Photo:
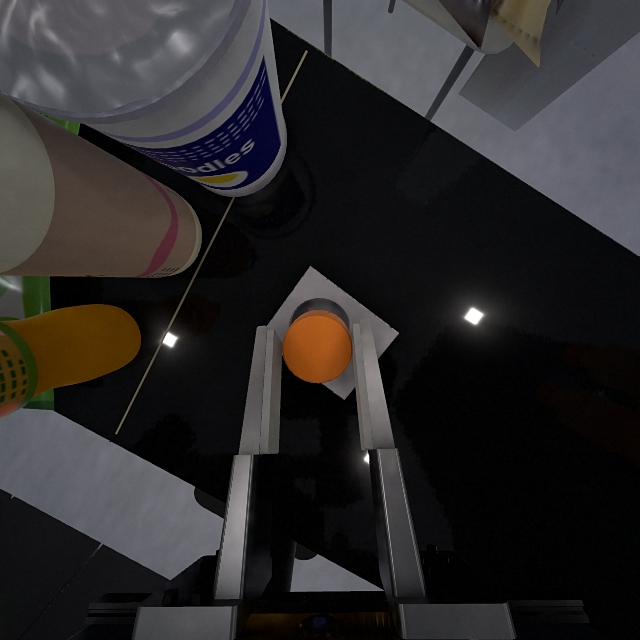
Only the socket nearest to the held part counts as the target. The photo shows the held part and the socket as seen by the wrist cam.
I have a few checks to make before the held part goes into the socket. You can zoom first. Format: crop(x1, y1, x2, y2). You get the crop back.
crop(220, 250, 360, 390)
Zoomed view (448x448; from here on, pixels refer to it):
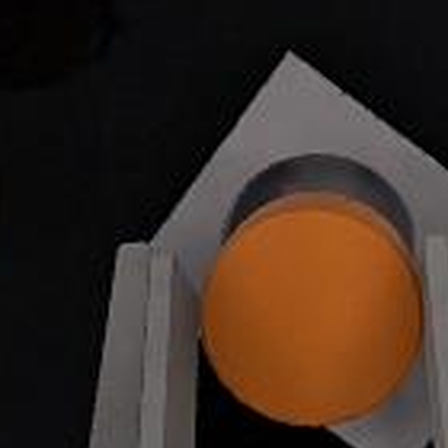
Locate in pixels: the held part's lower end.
[316, 291]
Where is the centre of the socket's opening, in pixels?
[317, 252]
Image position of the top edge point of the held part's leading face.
[316, 191]
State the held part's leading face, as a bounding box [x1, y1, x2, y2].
[216, 191, 417, 388]
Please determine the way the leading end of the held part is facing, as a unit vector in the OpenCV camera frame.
[0.04, -0.15, 0.99]
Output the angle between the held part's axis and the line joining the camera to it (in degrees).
13°
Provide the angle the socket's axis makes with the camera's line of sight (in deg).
11°
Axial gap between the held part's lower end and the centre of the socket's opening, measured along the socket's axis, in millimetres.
Hard to tell from nearly end-on: about 12 to 29 mm. A look from the side would settle it.
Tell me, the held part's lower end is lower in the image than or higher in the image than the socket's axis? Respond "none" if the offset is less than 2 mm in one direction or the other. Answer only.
Lower
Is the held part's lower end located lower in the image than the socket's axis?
Yes
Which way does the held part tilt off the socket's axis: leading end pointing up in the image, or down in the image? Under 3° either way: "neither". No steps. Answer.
neither
